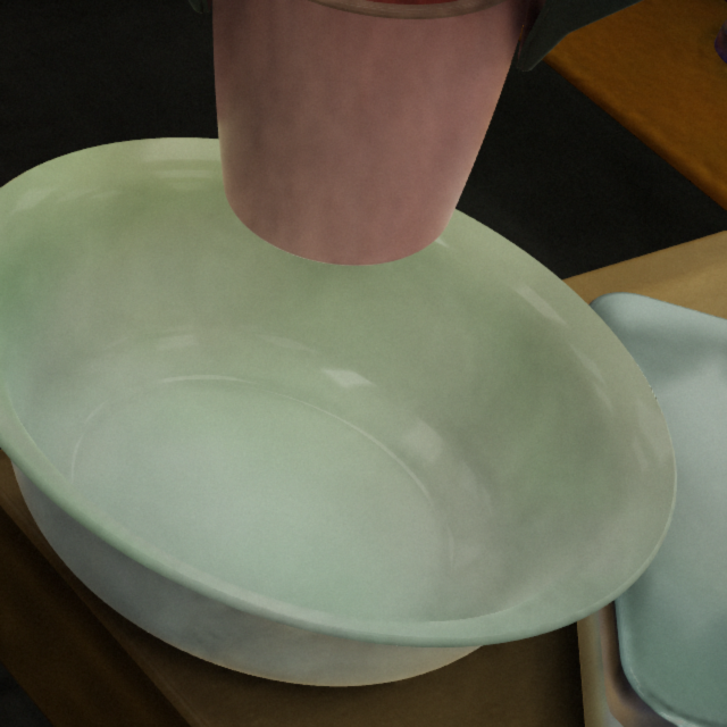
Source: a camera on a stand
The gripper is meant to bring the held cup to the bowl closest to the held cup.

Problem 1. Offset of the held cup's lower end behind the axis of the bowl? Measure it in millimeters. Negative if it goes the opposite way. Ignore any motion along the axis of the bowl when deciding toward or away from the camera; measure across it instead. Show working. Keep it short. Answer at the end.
Leading end at x=337, y=196, bowl at x=323, y=359
Gap along the axis ≈ 27.7 mm
Pushed straight in, it lands at x=298, y=300
Its miss has a component of 46.7 px away from the viewer
Scale that way ≈ 2.71 px/mm
Offset = 46.7 / 2.71 = 17.2 mm
Answer: 17.2

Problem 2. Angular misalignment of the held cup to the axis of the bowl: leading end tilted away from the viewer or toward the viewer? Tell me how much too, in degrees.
6 deg away

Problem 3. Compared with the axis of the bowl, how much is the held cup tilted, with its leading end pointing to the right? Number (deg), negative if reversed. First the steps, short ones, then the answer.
Leading end at x=337, y=196
30 mm back along its center line: x=356, y=76
If it were straight, that would be at x=383, y=75
The difference has a component of 24.9 px to the left
At about 5.05 px/mm, that's 24.9 / 5.05 = 4.9 mm
Its top leans asin(4.9 / 30) = 9° that way, so its leading end points to the right
Answer: 9

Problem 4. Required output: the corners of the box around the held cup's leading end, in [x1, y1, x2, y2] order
[223, 128, 450, 270]

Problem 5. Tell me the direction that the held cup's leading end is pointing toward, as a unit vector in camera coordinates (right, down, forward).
[-0.13, 0.74, 0.66]

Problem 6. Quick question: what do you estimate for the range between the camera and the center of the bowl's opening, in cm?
45.8 cm

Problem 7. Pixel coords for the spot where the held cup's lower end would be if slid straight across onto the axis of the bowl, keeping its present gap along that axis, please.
x=364, y=255
